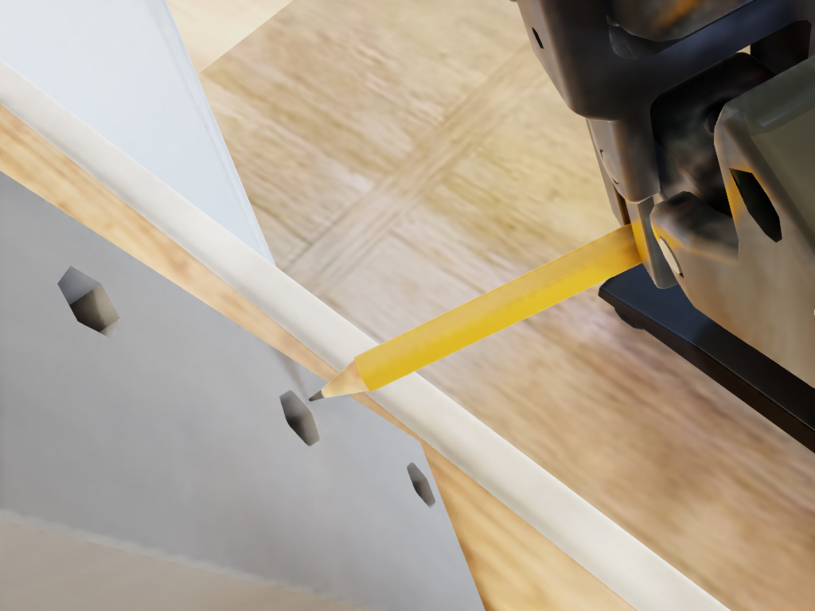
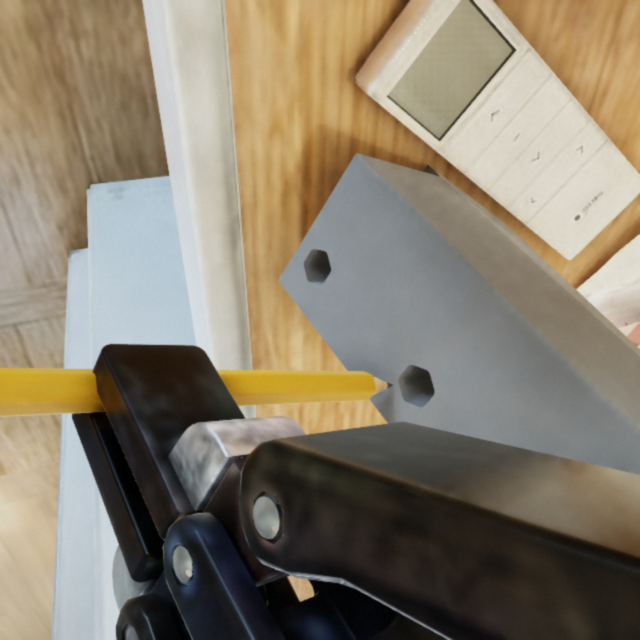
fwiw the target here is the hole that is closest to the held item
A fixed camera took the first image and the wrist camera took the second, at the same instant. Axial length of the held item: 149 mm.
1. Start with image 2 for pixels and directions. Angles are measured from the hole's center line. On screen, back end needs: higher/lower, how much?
Lower, 6°
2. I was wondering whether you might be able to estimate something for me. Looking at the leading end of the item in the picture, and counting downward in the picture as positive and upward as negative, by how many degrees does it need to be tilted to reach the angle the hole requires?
-6°
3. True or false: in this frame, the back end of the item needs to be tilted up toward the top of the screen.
False
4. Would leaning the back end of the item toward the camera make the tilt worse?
No
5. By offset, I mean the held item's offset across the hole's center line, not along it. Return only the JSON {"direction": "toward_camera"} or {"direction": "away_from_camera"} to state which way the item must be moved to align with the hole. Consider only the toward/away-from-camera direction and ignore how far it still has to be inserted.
{"direction": "toward_camera"}
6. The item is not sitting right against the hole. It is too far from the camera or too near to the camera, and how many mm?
Too far from the camera, by 7.8 mm.
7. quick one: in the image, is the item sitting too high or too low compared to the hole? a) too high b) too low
a
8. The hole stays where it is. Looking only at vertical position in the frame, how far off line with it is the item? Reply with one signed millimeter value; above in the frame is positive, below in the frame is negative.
+1.5 mm
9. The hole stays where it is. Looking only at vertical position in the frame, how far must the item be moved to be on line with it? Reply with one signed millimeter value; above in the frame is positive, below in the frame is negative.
-1.5 mm
